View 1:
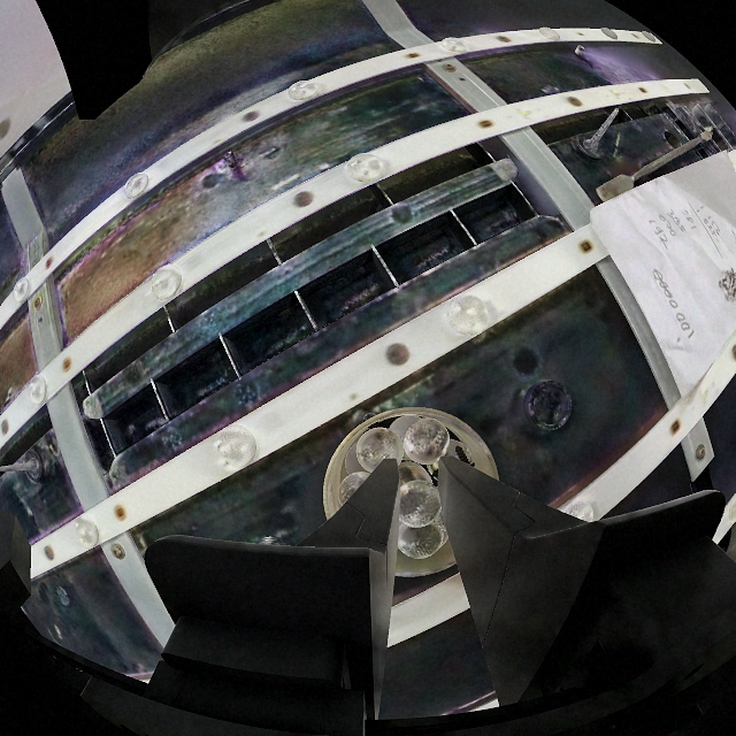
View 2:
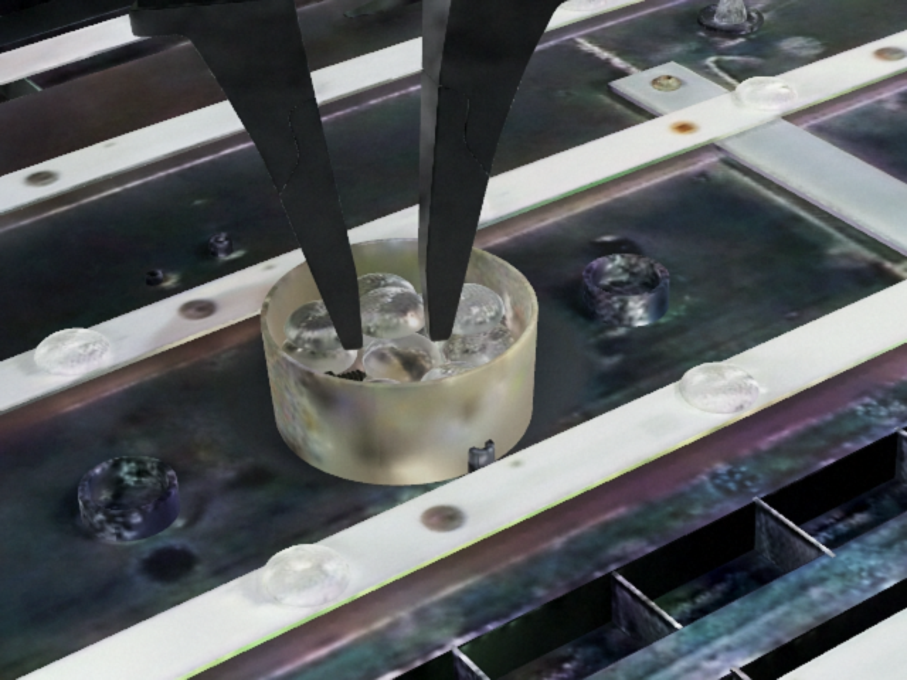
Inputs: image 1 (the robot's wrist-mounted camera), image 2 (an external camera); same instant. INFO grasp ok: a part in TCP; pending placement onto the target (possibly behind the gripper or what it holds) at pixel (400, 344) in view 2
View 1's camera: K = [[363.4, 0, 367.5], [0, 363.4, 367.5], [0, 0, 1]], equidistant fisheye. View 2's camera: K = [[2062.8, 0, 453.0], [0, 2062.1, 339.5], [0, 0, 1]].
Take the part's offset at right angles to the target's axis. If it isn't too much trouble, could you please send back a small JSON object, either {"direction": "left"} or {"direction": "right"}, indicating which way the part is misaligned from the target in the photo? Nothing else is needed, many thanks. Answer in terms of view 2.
{"direction": "left"}
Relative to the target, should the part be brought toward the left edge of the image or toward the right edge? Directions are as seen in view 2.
It should be brought toward the right edge.
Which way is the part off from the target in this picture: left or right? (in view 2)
left
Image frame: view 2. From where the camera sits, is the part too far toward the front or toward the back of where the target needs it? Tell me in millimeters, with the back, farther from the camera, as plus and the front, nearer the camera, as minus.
+3.2 mm
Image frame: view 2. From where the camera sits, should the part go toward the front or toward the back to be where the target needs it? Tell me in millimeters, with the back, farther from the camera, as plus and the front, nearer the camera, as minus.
-3.2 mm
